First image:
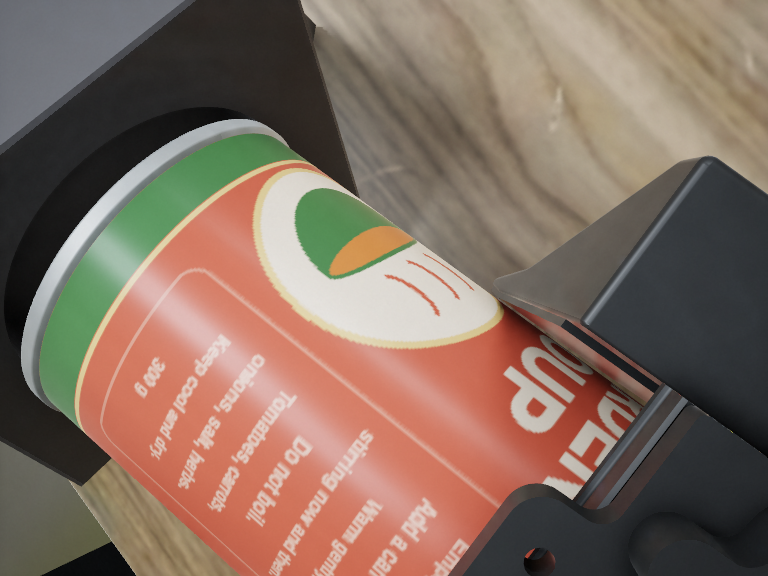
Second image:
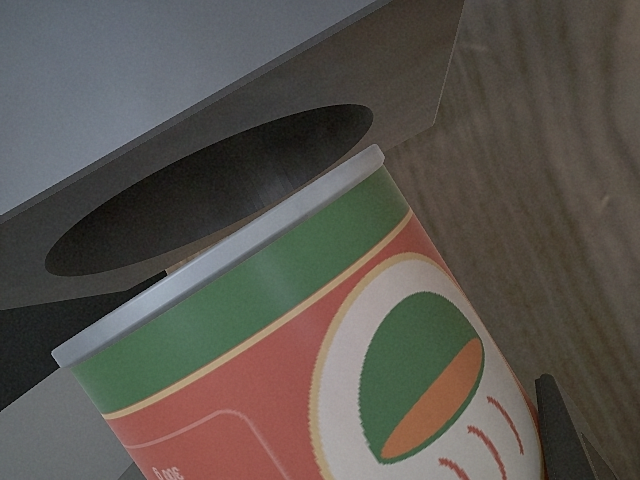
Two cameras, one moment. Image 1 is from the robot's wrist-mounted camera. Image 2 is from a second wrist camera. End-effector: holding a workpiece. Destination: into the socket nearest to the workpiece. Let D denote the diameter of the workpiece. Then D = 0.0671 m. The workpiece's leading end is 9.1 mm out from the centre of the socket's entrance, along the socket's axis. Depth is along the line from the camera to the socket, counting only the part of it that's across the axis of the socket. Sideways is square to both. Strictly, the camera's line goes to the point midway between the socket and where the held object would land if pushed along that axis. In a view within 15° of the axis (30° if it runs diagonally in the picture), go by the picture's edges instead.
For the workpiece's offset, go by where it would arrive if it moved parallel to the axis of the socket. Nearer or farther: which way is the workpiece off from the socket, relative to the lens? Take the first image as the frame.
Nearer

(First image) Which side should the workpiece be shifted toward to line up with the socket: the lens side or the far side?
the far side

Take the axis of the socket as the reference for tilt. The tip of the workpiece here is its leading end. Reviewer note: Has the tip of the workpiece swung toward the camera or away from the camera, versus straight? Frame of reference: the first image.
The tip has swung 10° toward the camera.

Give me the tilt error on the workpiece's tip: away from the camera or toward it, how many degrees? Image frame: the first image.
Toward the camera, 10°

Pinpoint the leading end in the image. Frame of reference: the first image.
[168, 267]

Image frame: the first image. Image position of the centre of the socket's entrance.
[162, 255]

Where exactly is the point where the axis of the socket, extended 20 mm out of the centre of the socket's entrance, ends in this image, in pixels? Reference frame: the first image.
[222, 310]

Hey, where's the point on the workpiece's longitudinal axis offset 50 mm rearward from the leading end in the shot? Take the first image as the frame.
[364, 427]

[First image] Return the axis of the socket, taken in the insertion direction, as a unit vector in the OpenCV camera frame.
[-0.71, -0.57, 0.42]

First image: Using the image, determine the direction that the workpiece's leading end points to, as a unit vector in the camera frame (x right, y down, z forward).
[-0.77, -0.58, 0.25]

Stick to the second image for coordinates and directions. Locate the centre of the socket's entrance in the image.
[220, 198]

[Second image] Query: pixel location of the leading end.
[220, 242]

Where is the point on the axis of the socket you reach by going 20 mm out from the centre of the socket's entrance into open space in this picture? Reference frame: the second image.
[265, 288]

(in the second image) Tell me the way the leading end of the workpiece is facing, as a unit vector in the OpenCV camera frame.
[-0.54, -0.84, -0.08]

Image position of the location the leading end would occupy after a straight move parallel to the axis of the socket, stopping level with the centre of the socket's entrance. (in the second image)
[199, 199]

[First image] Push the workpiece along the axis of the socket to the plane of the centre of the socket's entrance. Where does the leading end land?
[141, 242]

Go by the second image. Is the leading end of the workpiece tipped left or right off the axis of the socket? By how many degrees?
left, 7°

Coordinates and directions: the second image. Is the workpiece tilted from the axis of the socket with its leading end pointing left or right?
left
